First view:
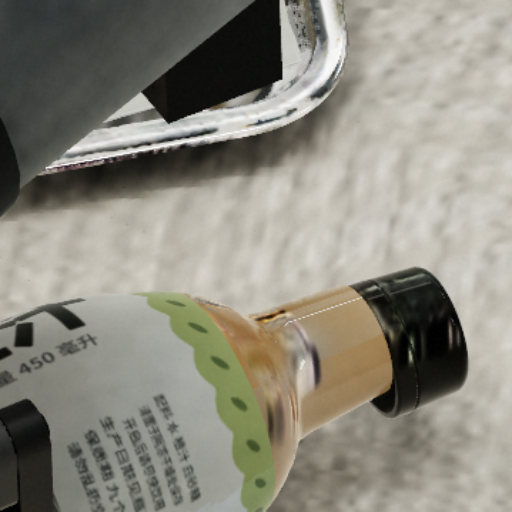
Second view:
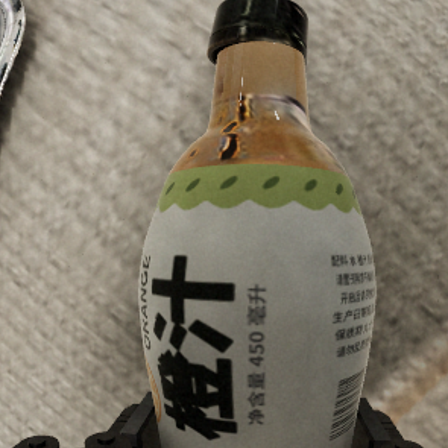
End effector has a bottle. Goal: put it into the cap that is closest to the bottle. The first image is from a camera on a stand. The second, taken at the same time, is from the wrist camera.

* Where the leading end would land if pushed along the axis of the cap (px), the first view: (370,335)
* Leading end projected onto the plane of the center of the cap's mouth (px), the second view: (261,53)
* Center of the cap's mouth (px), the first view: (368,353)
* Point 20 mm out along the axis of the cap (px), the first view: (287,382)

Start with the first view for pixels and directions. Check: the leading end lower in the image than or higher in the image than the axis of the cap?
Higher

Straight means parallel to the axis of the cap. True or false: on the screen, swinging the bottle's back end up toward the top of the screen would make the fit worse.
False

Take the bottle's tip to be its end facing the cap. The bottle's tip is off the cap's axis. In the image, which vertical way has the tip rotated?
Up
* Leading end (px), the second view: (260,58)

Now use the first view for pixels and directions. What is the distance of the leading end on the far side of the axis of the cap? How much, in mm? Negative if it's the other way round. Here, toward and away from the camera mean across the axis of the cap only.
-6.2
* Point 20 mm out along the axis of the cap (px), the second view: (248,118)
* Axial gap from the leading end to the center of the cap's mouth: 2.0 mm
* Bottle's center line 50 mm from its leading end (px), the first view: (167,423)
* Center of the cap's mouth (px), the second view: (256,60)
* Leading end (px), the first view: (362,338)

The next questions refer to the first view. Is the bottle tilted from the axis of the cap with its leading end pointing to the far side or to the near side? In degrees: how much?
Far side, 4 degrees

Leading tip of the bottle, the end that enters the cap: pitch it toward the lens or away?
Toward the lens

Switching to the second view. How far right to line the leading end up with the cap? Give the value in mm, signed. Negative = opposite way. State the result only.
-1.3

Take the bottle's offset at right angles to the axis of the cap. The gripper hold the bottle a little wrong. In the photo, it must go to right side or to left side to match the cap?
Left side
